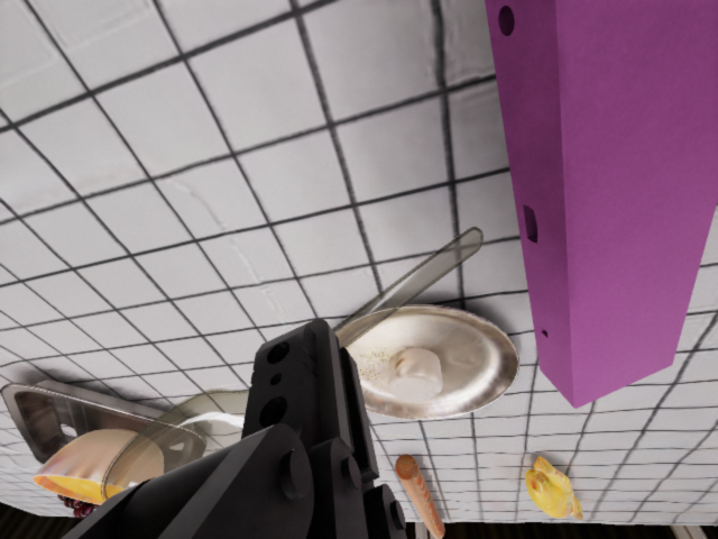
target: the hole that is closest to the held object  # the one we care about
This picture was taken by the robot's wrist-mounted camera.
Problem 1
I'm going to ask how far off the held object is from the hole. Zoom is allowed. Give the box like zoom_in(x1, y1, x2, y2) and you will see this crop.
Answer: zoom_in(340, 180, 570, 410)
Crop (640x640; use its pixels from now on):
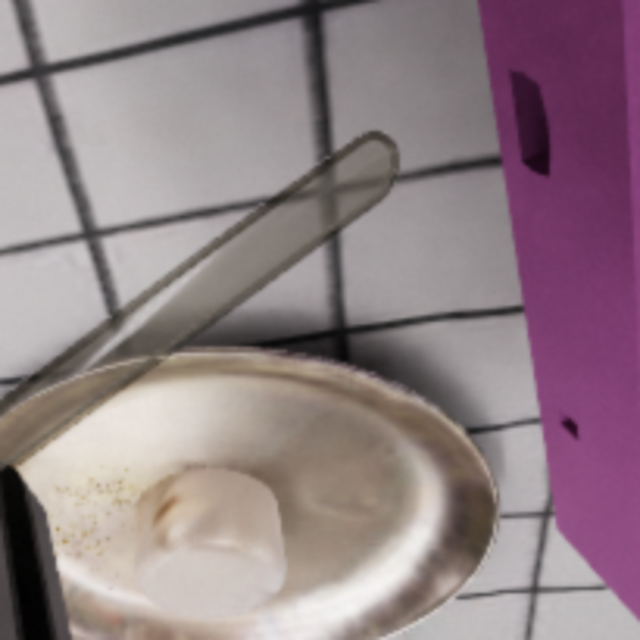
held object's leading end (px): (398, 149)
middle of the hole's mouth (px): (532, 126)
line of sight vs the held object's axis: 60°
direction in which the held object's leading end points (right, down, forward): [0.81, -0.56, 0.14]
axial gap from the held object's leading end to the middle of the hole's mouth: 15 mm
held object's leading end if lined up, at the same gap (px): (417, 183)
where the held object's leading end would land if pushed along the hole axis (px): (511, 92)
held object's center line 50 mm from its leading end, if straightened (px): (36, 330)

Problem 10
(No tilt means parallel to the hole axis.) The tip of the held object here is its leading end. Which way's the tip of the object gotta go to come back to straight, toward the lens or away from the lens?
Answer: Toward

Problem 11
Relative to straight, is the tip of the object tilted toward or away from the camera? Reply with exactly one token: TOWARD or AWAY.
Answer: AWAY
